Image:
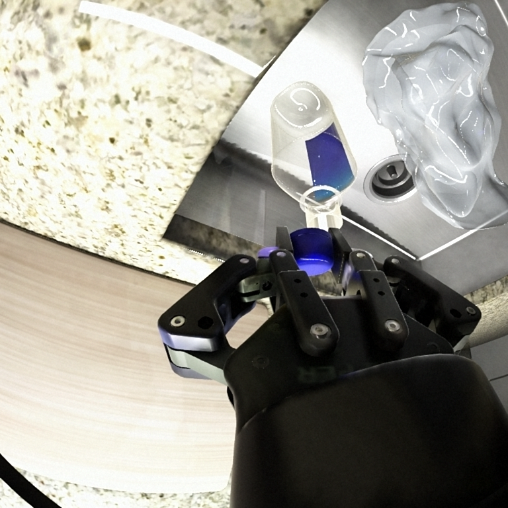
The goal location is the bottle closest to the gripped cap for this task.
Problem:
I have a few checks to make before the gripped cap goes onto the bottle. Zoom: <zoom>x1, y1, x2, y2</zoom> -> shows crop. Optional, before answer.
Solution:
<zoom>260, 170, 380, 290</zoom>
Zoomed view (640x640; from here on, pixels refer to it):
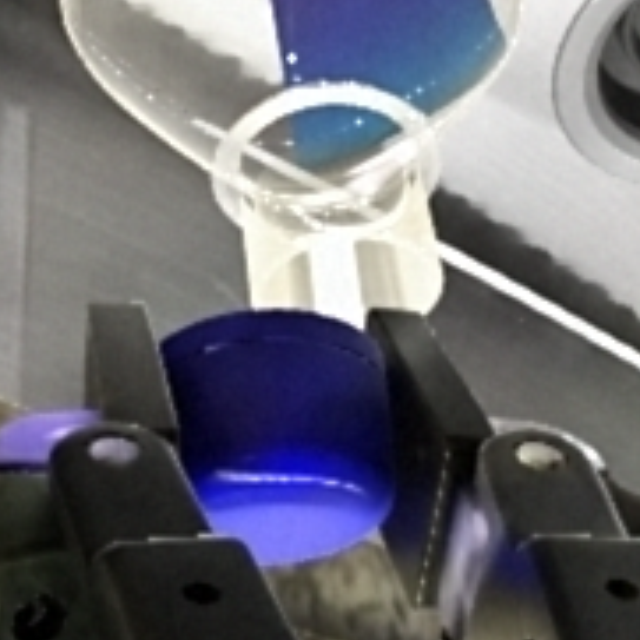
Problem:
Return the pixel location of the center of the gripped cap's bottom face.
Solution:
[260, 373]
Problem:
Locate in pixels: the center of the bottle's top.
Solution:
[347, 291]
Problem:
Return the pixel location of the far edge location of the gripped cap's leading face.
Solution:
[270, 429]
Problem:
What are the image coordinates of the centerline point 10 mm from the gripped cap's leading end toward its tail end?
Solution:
[267, 448]
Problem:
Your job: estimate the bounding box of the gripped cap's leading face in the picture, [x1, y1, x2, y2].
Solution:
[136, 306, 382, 430]
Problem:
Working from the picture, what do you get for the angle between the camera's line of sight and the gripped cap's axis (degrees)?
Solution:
61
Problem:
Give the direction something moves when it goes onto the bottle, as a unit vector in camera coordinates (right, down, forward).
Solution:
[0.03, -0.86, 0.51]
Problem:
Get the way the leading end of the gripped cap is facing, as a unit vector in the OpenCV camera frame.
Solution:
[0.02, -0.89, 0.45]
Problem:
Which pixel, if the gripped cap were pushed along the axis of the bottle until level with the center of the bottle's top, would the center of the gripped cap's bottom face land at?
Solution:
[250, 273]
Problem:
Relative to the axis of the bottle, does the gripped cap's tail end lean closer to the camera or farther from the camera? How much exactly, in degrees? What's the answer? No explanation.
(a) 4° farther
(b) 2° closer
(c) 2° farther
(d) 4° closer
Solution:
a
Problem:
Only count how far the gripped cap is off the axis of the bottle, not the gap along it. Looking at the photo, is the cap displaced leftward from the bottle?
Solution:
Yes
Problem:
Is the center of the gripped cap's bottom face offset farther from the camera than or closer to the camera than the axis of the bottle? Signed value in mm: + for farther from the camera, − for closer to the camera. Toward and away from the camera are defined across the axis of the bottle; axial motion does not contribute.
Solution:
-6.3
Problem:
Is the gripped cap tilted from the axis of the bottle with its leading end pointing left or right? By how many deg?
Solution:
0°
